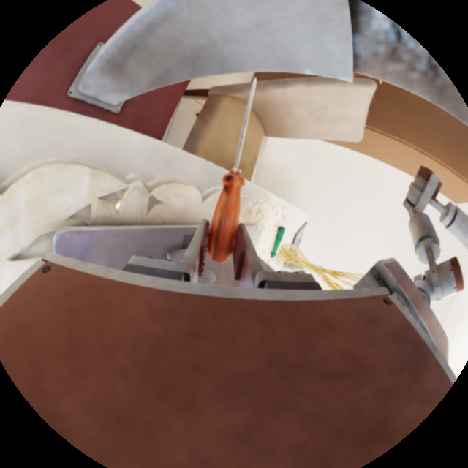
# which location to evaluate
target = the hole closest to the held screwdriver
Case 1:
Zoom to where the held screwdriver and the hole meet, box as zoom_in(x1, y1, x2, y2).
zoom_in(130, 140, 300, 310)
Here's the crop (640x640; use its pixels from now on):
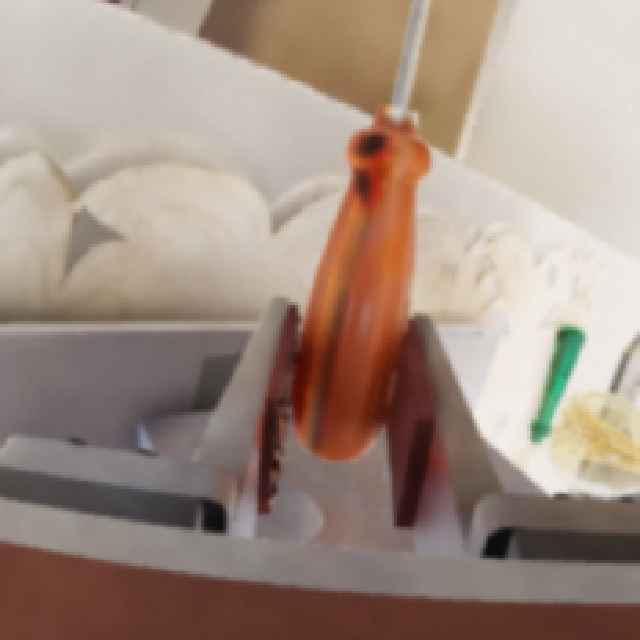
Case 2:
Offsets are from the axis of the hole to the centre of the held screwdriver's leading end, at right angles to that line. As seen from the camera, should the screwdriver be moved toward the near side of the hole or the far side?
near
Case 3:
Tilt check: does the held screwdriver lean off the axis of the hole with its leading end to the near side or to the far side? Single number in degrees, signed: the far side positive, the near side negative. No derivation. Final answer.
-9
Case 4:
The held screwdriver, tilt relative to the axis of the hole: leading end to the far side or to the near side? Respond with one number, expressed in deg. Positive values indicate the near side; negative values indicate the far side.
+9
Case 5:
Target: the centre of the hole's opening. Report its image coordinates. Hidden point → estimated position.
x=266, y=513
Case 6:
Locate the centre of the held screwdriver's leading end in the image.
x=330, y=454
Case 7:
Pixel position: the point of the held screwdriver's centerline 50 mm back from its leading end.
x=377, y=212
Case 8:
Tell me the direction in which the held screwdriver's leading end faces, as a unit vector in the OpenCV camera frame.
[-0.20, 0.95, 0.26]
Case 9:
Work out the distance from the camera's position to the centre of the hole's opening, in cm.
14.9 cm
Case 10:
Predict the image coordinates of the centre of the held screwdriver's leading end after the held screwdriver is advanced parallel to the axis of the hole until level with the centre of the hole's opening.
x=319, y=511
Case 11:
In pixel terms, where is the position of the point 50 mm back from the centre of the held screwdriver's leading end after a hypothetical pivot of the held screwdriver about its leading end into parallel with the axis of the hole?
x=377, y=219
